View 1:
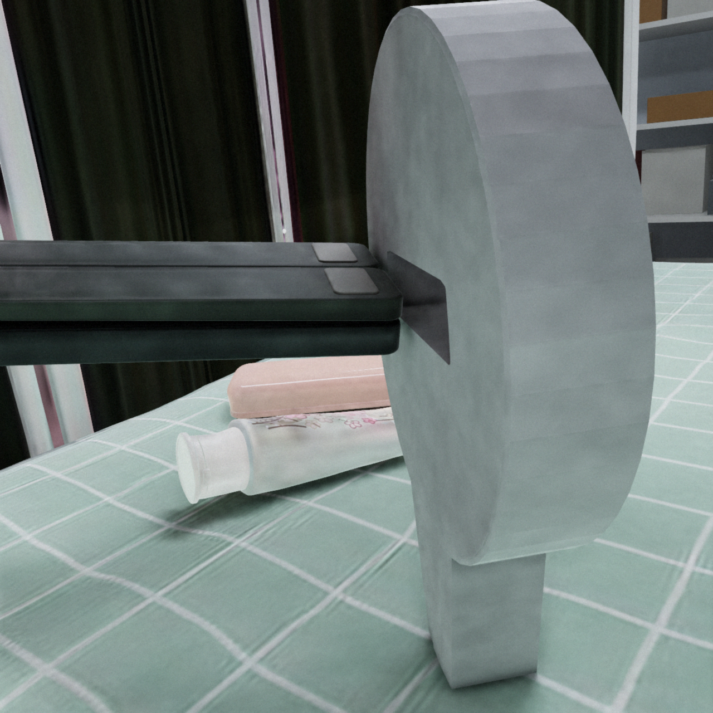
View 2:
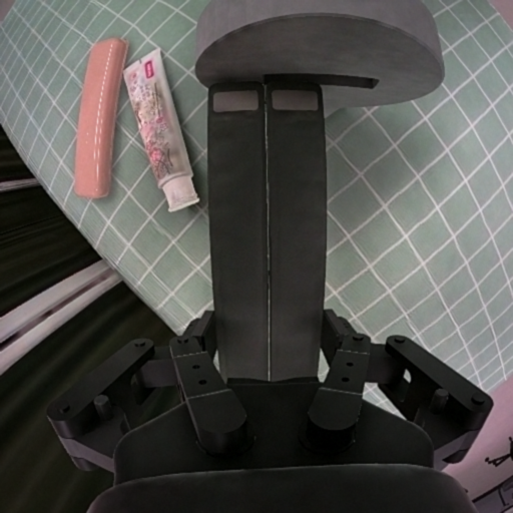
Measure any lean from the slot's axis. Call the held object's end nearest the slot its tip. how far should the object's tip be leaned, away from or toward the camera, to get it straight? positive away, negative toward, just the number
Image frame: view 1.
-3°
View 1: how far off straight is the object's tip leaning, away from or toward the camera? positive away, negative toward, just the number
+3°
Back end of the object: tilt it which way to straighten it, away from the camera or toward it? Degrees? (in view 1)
Away from the camera, 3°
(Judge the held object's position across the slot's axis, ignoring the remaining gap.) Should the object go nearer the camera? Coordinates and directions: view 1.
Yes
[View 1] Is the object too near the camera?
No
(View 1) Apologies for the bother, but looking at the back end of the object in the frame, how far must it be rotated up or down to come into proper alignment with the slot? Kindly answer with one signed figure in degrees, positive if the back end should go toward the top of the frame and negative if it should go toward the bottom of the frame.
-6°
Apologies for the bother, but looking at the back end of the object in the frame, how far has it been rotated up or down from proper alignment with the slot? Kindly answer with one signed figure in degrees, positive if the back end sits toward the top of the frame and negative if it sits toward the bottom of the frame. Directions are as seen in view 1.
+6°
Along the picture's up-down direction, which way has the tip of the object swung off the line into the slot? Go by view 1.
Downward
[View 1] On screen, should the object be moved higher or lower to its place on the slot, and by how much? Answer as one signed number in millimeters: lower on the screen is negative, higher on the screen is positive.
-3 mm
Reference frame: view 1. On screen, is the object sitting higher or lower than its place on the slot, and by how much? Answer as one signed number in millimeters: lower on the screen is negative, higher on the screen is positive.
+3 mm
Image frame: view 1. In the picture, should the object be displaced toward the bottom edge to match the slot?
Yes
